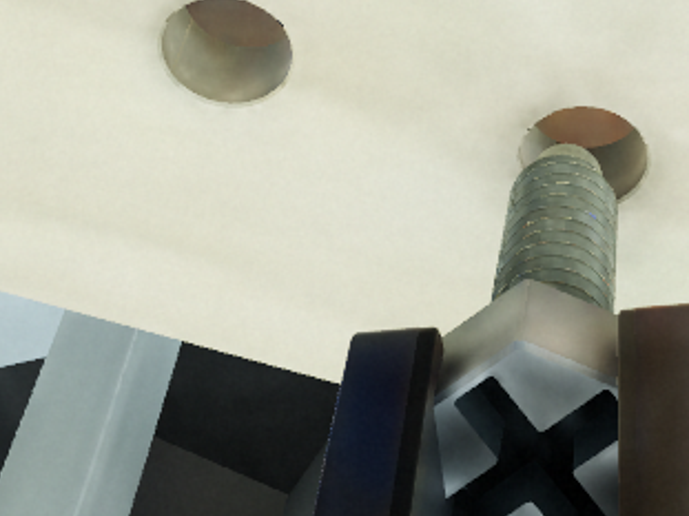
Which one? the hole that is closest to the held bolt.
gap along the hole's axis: 7.6 mm
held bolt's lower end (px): (566, 174)
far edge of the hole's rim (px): (582, 209)
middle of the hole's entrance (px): (583, 159)
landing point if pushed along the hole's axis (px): (568, 126)
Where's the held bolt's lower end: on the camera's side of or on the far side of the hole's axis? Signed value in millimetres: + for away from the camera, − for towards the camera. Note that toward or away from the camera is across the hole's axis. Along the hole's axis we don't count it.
-4.5
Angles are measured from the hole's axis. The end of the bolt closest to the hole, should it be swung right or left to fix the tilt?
It should be swung left.
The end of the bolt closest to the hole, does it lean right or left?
It leans right.
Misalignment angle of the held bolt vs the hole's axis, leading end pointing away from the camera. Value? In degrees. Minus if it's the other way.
17.3
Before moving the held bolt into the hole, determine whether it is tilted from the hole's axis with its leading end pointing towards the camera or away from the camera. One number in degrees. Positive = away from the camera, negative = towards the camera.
17.3
